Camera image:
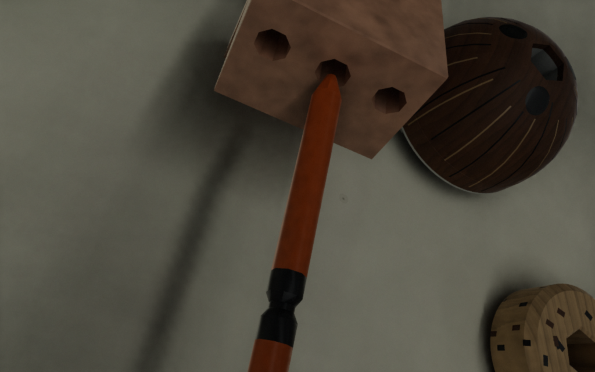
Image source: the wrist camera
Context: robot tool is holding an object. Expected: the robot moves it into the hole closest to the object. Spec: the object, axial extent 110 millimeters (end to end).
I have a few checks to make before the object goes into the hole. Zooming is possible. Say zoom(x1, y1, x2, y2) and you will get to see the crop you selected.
zoom(250, 10, 400, 160)
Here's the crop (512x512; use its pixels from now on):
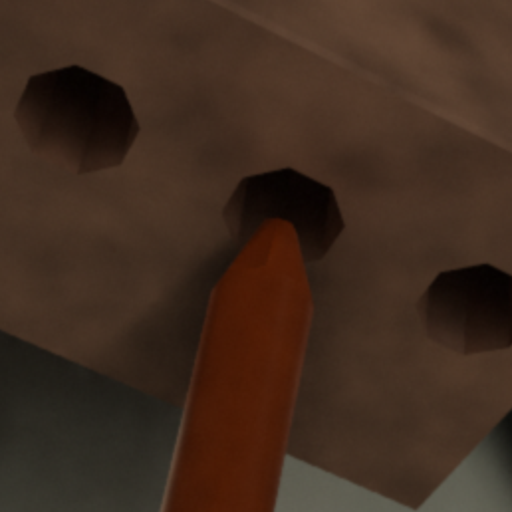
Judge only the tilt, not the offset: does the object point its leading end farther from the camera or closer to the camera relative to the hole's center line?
closer
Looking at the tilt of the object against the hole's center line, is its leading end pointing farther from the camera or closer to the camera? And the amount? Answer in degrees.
12° closer
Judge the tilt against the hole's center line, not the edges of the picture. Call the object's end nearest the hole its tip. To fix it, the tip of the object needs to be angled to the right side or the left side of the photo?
It needs to be angled to the left side.
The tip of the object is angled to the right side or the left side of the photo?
It is angled to the right side.
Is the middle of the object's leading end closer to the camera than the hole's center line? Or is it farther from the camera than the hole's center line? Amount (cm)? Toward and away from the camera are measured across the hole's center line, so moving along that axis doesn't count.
0.07 cm farther
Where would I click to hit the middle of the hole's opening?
x=282, y=219
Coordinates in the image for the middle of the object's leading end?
x=277, y=230
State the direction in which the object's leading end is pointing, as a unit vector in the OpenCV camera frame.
[0.20, -0.88, 0.44]
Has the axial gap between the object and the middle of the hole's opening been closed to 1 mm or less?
yes
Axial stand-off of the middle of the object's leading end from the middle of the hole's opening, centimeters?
0.04 cm
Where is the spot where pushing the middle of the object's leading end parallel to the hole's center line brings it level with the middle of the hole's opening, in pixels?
x=278, y=226
